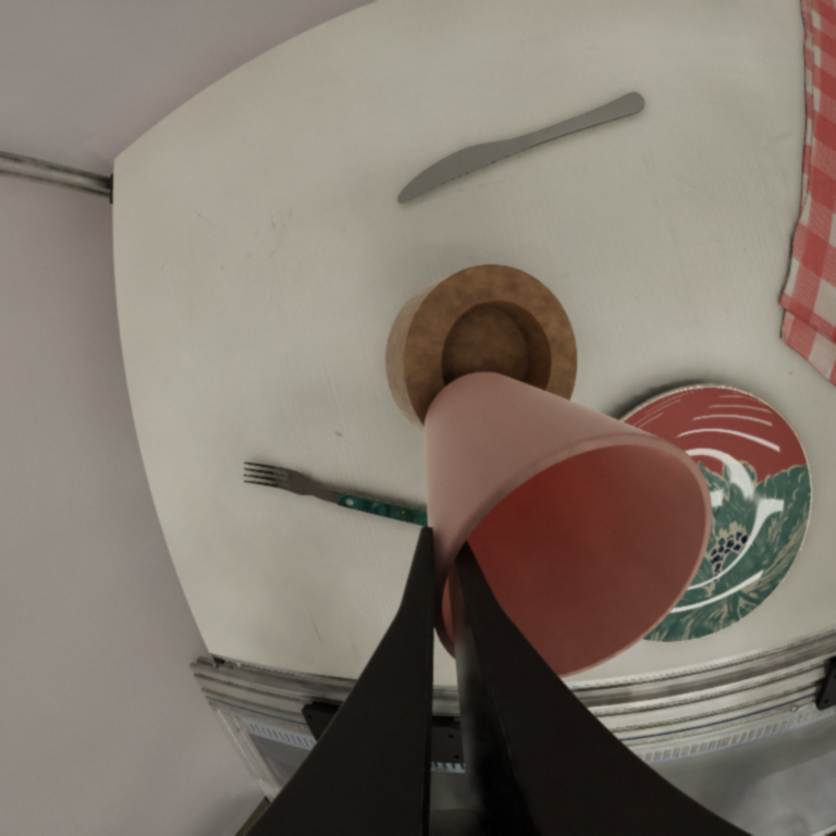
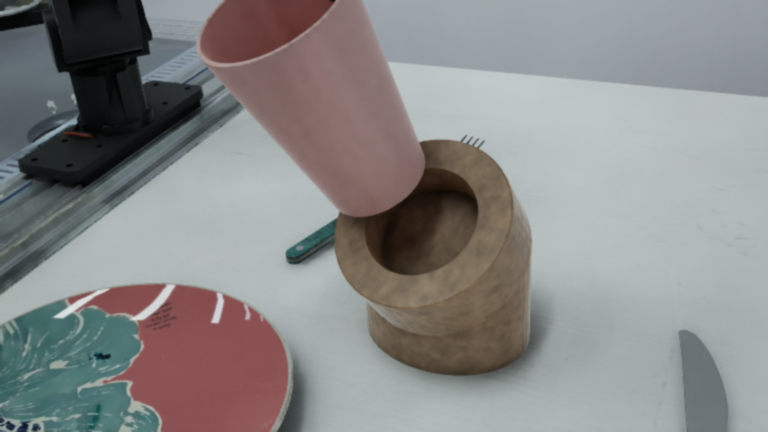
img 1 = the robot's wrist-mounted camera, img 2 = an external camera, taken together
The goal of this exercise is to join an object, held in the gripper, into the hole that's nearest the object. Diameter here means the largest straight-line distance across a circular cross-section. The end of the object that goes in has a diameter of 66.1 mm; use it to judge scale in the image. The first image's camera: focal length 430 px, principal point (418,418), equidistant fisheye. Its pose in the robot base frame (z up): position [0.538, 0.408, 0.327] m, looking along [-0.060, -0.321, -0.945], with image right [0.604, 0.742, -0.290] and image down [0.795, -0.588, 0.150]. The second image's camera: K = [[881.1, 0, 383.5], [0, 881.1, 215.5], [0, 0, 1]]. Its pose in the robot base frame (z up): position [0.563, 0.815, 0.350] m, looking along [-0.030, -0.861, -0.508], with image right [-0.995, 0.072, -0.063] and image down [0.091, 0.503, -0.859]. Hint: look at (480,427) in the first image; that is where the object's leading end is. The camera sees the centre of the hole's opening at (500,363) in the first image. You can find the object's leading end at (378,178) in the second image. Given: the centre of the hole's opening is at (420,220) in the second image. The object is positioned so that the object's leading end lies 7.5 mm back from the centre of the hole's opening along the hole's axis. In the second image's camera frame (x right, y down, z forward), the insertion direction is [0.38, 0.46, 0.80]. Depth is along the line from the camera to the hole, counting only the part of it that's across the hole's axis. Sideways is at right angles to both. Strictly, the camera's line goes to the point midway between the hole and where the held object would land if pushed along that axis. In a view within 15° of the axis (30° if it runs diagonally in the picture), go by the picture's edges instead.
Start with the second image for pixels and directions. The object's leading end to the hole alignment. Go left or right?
right
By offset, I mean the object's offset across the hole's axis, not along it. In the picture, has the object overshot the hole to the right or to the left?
It has overshot to the left.
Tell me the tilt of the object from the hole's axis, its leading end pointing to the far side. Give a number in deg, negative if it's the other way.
-13
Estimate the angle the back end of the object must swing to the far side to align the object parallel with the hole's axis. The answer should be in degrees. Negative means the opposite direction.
-13
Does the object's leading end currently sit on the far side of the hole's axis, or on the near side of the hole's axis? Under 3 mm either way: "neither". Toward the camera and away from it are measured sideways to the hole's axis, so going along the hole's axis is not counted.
far side
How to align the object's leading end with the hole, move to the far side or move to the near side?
near side
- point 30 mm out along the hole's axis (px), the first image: (529,365)
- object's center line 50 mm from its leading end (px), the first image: (509,467)
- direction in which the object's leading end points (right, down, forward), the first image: [-0.11, -0.32, 0.94]
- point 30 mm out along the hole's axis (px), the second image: (401,194)
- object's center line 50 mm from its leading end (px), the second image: (340,118)
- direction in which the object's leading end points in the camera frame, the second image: [0.42, 0.64, 0.64]
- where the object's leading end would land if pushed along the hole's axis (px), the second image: (383,185)
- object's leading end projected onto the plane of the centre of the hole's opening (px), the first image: (474,425)
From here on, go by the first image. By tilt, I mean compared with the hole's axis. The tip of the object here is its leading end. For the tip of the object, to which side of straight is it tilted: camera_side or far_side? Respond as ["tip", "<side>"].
["tip", "far_side"]
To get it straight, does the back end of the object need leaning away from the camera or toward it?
Away from the camera
